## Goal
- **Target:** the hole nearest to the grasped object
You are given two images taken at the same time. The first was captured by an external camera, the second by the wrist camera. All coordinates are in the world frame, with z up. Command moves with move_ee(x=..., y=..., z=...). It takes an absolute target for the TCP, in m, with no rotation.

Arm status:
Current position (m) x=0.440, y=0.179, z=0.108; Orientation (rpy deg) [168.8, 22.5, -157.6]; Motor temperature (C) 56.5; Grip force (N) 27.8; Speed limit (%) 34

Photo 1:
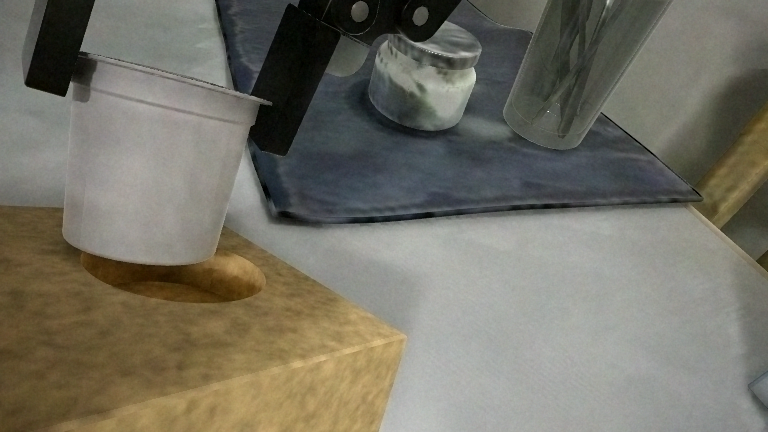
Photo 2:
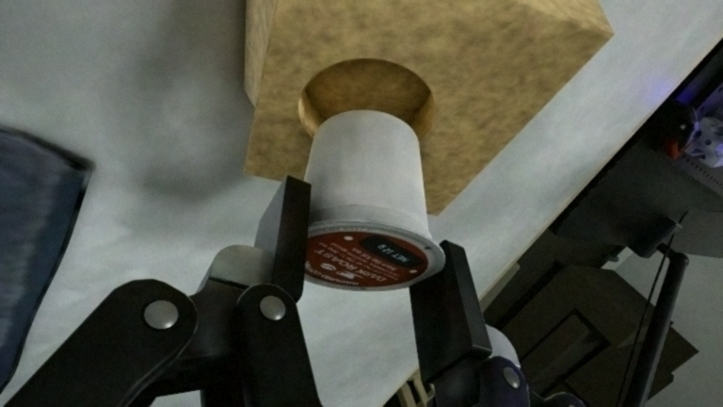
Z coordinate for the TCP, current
0.108 m
